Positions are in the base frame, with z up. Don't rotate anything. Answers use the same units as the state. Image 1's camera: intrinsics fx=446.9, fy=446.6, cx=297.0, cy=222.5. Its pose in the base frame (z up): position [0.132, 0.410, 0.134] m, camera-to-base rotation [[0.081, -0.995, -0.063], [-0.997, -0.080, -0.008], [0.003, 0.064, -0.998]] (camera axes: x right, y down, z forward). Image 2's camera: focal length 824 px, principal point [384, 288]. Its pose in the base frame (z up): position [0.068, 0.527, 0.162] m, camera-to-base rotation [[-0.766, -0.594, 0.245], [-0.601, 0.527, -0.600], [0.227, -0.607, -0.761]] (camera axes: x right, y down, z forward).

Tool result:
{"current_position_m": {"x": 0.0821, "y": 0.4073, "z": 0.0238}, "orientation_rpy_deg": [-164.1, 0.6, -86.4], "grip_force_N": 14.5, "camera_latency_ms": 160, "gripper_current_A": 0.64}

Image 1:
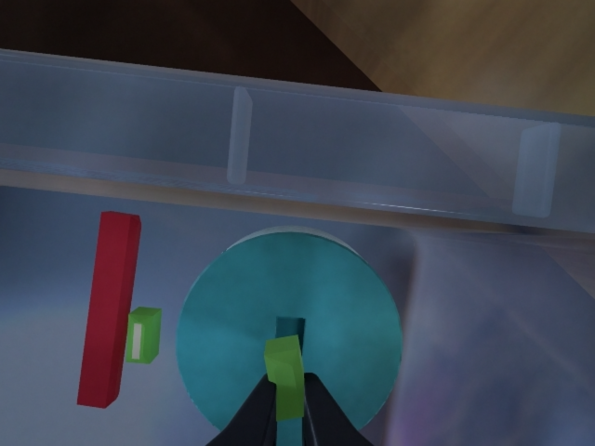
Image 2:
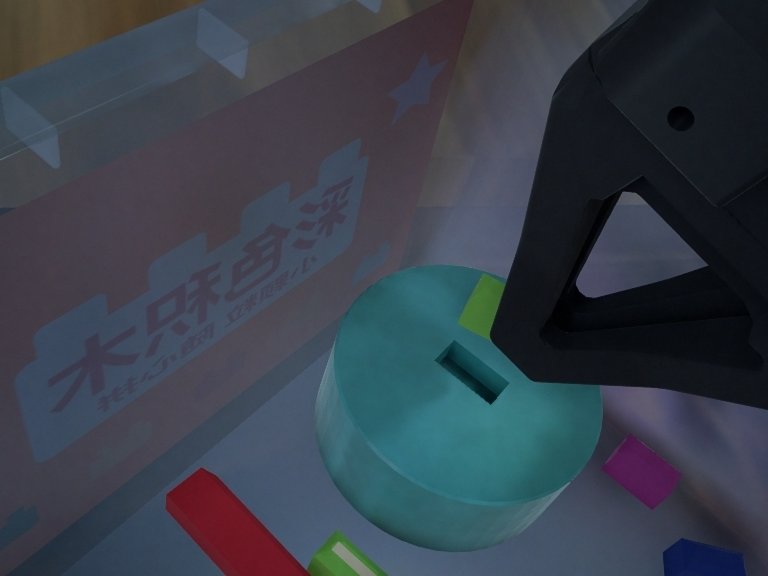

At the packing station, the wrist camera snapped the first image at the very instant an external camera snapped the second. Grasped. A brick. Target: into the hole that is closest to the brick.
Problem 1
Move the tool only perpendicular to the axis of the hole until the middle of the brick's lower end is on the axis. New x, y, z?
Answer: {"x": 0.0818, "y": 0.4072, "z": 0.0238}
